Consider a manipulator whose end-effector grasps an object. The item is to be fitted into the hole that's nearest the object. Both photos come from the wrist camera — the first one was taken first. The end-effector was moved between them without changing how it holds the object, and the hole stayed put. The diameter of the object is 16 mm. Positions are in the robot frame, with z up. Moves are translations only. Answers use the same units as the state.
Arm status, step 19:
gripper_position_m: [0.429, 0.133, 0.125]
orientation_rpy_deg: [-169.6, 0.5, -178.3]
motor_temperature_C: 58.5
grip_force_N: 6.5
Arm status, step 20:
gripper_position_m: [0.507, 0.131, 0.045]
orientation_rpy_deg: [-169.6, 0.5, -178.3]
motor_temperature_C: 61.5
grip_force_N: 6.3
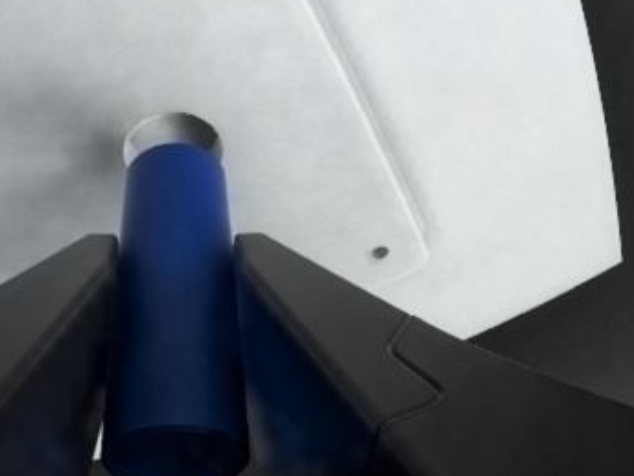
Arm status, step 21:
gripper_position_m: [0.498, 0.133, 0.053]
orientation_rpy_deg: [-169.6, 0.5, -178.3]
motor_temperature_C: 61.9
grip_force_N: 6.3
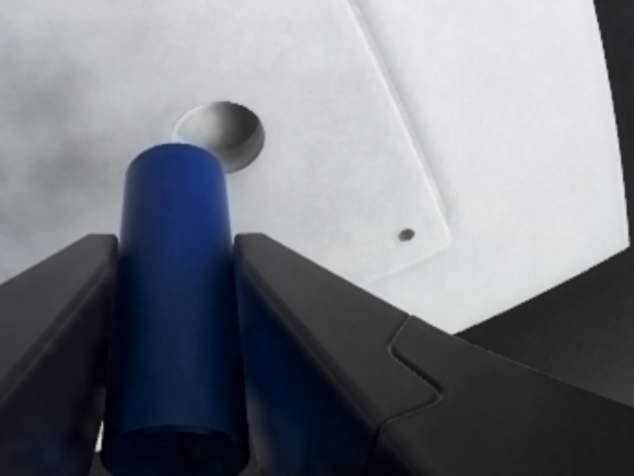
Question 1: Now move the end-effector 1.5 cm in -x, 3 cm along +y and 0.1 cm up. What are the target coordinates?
[0.483, 0.163, 0.054]
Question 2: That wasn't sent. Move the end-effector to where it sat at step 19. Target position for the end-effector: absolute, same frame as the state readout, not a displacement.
[0.429, 0.133, 0.125]
